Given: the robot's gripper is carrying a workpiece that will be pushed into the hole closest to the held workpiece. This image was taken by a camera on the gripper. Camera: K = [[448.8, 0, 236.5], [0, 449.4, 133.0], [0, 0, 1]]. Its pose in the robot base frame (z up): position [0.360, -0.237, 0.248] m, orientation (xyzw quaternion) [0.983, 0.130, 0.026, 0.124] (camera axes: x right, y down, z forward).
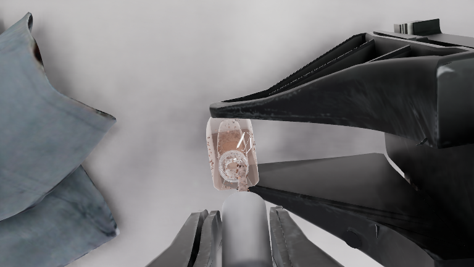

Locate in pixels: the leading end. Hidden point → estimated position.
(241, 165)
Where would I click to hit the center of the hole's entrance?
(233, 169)
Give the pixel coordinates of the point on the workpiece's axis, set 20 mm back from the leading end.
(243, 199)
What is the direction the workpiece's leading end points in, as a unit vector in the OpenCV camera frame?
[-0.03, -0.52, 0.85]
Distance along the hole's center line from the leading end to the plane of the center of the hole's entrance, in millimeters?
2.9 mm
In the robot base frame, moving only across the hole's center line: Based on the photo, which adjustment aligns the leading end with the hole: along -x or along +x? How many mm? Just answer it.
2.0 mm -x
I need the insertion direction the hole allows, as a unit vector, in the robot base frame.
[0.00, 0.00, -1.00]
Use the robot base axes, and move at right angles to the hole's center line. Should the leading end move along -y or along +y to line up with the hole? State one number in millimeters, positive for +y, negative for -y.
-3.4
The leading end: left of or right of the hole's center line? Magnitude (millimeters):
3.0 mm right
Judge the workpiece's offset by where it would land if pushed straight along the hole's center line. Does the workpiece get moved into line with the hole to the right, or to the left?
left
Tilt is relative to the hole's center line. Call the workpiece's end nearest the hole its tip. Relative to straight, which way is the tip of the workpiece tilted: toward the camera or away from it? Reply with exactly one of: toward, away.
toward
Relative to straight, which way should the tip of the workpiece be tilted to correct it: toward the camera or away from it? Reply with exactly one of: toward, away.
away
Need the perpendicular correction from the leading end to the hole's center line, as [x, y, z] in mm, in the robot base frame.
[-2.0, -3.4, 0.0]
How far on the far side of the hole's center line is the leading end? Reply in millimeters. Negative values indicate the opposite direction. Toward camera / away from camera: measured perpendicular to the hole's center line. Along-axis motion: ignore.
-2.6
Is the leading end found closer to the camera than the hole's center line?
yes
